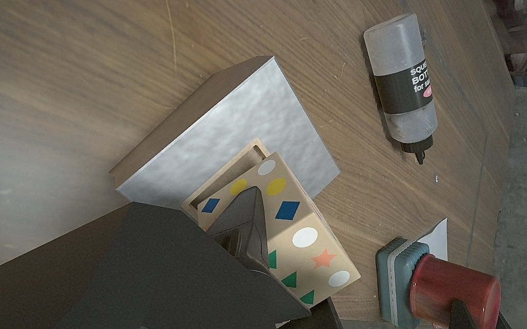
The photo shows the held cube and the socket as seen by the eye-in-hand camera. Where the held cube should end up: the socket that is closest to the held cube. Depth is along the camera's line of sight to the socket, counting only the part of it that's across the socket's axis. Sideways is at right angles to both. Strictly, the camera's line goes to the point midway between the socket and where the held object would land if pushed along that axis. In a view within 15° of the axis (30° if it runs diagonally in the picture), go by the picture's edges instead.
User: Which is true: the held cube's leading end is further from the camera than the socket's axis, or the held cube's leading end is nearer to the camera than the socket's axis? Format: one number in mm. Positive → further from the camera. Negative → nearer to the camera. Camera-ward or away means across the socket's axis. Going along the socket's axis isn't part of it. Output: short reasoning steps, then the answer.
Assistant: Leading end at [261, 206], socket at [247, 201]
Gap along the axis ≈ 20.9 mm
Pushed straight in, it lands at [248, 193]
Its miss has a component of 5.1 px nearer to the camera
Scale that way ≈ 1.2 px/mm
Offset = 5.1 / 1.2 = 4.2 mm
=> -4.2
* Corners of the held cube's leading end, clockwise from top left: [196, 204], [276, 149], [318, 208], [249, 253]
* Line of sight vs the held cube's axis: 40°
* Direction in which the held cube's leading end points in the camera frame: [-0.23, -0.48, 0.84]
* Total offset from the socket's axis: 5.9 mm
